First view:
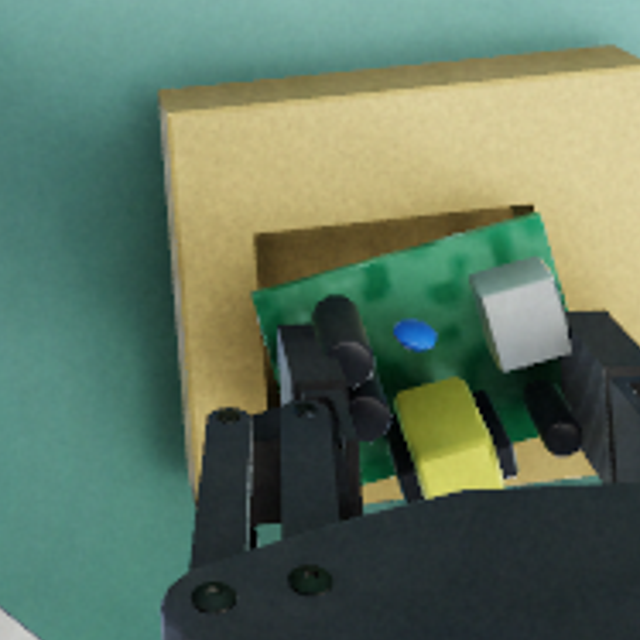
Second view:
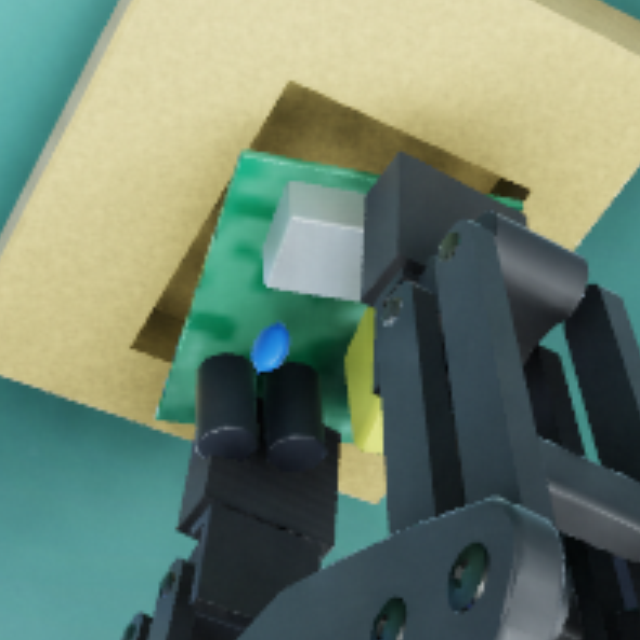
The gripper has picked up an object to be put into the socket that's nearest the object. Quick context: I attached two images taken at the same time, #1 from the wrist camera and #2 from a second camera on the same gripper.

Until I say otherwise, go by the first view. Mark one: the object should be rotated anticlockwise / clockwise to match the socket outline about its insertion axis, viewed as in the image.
clockwise
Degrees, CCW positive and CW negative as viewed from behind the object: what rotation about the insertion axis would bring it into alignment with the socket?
-12°
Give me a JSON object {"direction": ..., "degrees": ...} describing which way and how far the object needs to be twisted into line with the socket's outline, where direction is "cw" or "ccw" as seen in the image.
{"direction": "cw", "degrees": 12}
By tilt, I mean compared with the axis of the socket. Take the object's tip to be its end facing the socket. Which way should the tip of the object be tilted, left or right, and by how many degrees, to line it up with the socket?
Left, 5 degrees
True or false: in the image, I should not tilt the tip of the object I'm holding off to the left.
False
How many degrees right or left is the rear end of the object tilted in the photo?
5° left.
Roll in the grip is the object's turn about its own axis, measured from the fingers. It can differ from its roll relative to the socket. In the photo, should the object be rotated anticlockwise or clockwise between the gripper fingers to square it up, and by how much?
It should be rotated 13° clockwise between the fingers.
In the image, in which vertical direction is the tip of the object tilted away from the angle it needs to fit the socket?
Up
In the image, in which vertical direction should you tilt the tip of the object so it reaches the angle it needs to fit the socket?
Down
